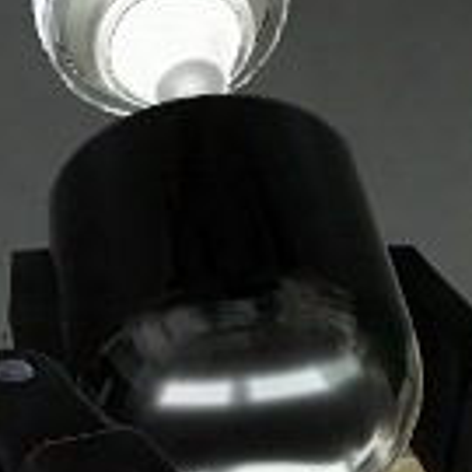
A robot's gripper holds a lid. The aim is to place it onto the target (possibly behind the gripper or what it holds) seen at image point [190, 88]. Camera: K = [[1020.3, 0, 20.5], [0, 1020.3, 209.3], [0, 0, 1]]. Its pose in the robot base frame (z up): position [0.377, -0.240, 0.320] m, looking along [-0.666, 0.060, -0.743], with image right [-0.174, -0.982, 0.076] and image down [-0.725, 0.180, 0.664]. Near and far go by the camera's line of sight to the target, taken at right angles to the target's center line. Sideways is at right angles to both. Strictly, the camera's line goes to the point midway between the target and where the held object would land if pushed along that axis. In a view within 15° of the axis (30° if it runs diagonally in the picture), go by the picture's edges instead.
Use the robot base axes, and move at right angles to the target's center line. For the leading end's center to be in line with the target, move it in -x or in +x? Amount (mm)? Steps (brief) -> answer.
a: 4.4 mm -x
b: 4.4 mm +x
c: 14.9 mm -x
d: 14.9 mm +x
Move right ≈ 4.8 mm, along [0.18, -0.98, 0.00]
Move away from the camera ≈ -3.6 mm, along [-0.98, -0.18, 0.00]
x: 4.8 × 0.18 + -3.6 × -0.98 = 4.4 mm
Answer: b

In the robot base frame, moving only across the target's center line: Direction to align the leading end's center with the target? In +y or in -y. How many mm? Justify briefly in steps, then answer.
Move right ≈ 4.8 mm, along [0.18, -0.98, 0.00]
Move away from the camera ≈ -3.6 mm, along [-0.98, -0.18, 0.00]
y: 4.8 × -0.98 + -3.6 × -0.18 = -4.1 mm
Answer: -y, 4.1 mm

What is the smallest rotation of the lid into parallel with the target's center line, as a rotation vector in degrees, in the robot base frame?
[4, 5, 0]

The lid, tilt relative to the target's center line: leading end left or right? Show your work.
Leading end at (201, 211)
30 mm back along its center line: (228, 359)
If it were straight, that would be at (243, 347)
The difference has a component of 18.5 px left
At about 6.85 px/mm, that's 18.5 / 6.85 = 2.7 mm
Its tail end leans asin(2.7 / 30) = 5° that way, so its leading end points right
Answer: Right

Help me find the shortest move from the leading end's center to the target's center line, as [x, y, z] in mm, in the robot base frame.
[4.4, -4.1, 0.0]

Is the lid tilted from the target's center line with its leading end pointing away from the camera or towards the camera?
Towards

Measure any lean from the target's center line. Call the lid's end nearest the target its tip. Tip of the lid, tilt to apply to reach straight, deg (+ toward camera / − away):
-4°

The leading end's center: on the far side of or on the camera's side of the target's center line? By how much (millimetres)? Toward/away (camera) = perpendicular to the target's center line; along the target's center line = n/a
Far side, 3.6 mm

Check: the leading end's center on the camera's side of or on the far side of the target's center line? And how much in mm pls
Far side, 3.6 mm
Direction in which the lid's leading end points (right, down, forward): [-0.02, -0.74, 0.68]
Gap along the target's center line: 28.5 mm
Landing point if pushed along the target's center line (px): (170, 111)
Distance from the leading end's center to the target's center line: 6.0 mm
